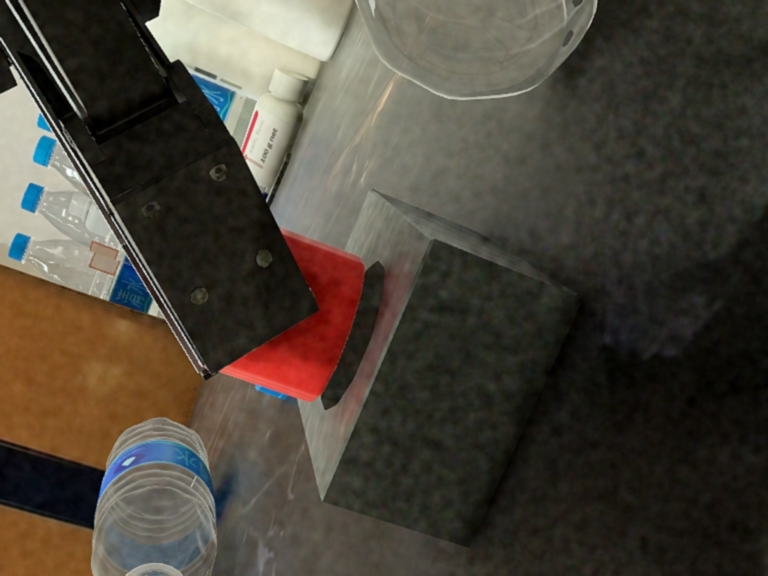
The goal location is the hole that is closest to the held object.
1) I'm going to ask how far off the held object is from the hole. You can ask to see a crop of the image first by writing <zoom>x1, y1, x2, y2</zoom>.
<zoom>240, 230, 480, 470</zoom>
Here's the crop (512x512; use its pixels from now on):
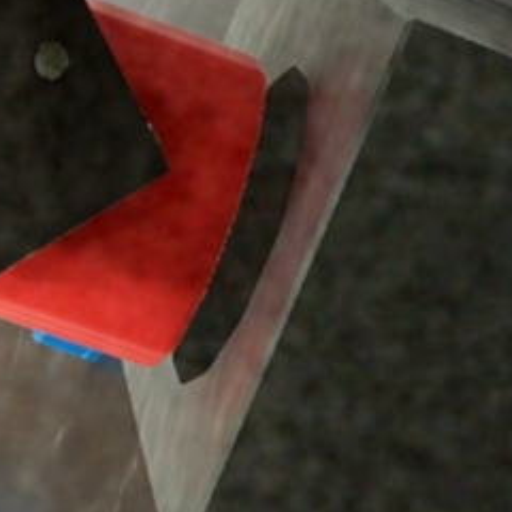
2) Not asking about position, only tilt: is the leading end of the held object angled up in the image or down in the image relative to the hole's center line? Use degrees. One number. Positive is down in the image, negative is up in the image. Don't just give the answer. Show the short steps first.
Leading end at (212, 214)
10 mm back along its center line: (126, 185)
If it were straight, that would be at (127, 183)
The difference has a component of 2.3 px down in the image
At about 9.21 px/mm, that's 2.3 / 9.21 = 0.2 mm
Its back end leans asin(0.2 / 10) = 1° that way, so its leading end points up in the image
Answer: -1
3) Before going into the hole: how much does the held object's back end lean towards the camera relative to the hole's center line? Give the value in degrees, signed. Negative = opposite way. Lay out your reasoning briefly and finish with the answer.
If it were straight, the held object would be seen about 78° from end-on
It's seen about 82° from end-on
Its back end leans 82 - 78 = 4° farther from the camera, so its leading end points closer to the camera
Answer: -4
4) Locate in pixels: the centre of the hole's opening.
(238, 223)
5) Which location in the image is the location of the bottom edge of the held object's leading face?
(159, 370)
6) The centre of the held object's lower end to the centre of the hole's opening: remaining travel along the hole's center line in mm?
3.1 mm
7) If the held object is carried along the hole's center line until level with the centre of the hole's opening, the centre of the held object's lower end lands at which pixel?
(237, 223)
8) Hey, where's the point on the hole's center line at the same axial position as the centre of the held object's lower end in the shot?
(212, 214)
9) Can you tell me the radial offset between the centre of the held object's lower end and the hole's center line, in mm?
0.1
